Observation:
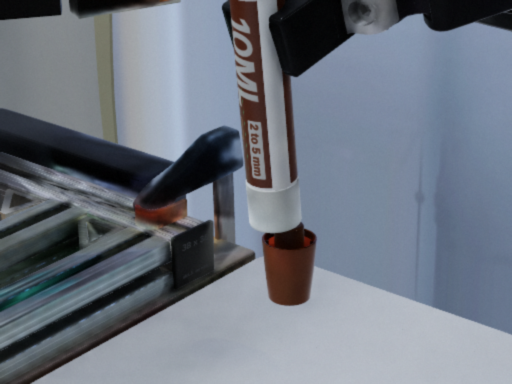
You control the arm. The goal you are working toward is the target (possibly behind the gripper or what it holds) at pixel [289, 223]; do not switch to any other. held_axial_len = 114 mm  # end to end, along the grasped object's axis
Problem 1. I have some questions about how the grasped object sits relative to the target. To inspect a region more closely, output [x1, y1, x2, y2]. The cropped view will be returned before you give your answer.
[170, 90, 330, 250]
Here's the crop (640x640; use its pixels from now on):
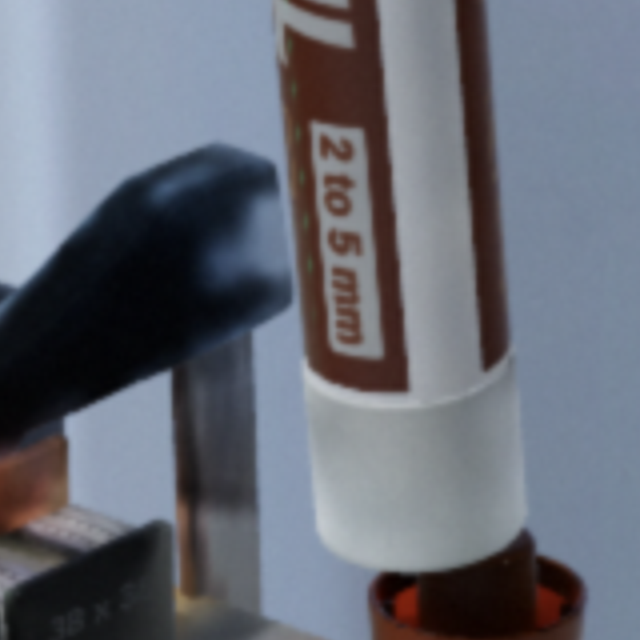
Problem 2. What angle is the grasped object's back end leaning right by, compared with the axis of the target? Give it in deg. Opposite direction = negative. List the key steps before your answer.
Bottom at (422, 522)
30 mm back along its center line: (395, 203)
If it were straight, that would be at (419, 192)
The difference has a component of 24.0 px left
At about 12.15 px/mm, that's 24.0 / 12.15 = 2.0 mm
Its back end leans asin(2.0 / 30) = 4° that way, so its bottom points right
Answer: -4
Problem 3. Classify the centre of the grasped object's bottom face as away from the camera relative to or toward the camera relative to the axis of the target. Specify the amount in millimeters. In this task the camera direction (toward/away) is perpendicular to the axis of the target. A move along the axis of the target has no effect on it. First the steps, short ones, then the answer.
Bottom at (422, 522), target at (477, 535)
Gap along the axis ≈ 3.0 mm
Pushed straight on, it lands at (422, 554)
Its miss has a component of 18.4 px toward the camera
Scale that way ≈ 4.99 px/mm
Offset = 18.4 / 4.99 = 3.7 mm
Answer: 3.7 mm toward
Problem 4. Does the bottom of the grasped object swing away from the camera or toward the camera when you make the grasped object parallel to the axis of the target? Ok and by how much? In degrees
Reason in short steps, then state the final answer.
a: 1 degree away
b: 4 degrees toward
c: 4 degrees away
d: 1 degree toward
If it were straight, the grasped object would be seen about 65° from end-on
It's seen about 61° from end-on
Its back end leans 65 - 61 = 4° toward the camera, so its bottom points away from the camera
Answer: b
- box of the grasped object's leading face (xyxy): [317, 472, 527, 574]
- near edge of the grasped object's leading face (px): (422, 574)
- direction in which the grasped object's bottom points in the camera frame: [0.08, 0.88, 0.46]
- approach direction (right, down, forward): [0.01, 0.92, 0.40]
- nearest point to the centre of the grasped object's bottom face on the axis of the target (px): (476, 504)
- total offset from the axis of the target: 5.9 mm
